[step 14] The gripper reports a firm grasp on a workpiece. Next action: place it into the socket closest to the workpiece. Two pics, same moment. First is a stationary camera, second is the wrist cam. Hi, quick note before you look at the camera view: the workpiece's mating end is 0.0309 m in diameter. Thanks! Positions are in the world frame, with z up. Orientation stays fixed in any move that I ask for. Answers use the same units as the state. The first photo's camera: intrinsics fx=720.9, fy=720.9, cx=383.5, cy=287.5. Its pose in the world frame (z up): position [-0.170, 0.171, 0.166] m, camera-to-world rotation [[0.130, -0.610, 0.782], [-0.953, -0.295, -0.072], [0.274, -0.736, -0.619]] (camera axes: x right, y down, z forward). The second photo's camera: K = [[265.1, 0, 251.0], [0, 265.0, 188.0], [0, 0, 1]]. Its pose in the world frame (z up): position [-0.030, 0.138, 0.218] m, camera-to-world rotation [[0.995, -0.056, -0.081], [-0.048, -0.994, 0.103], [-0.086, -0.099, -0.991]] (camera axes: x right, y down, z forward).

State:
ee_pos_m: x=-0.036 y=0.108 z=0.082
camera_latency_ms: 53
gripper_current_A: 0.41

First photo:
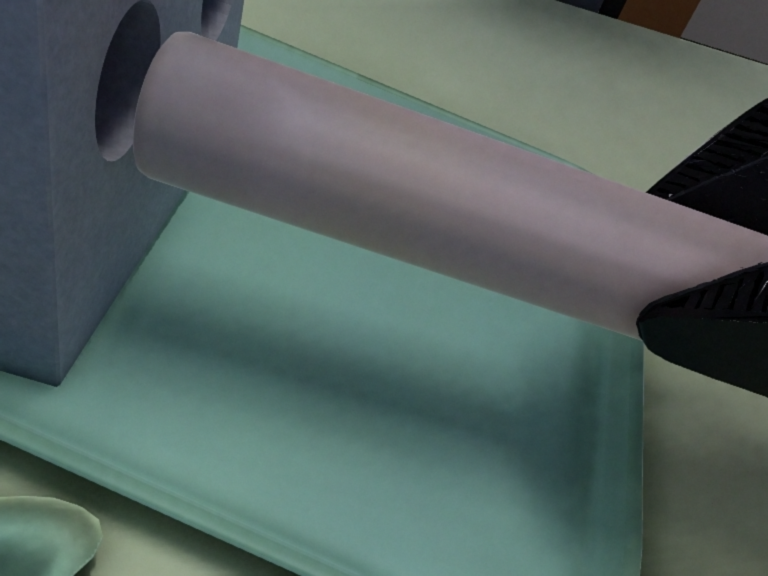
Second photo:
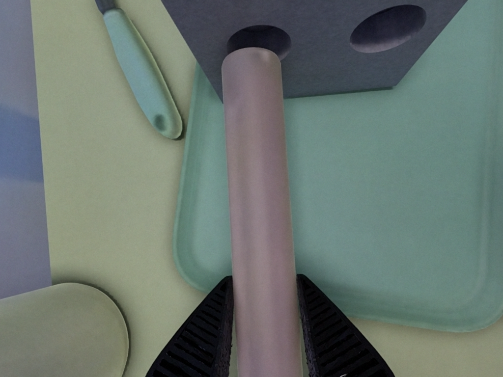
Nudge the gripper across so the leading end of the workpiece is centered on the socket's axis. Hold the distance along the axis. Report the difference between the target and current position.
x=0.004 y=0.000 z=0.000
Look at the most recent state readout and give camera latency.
53 ms
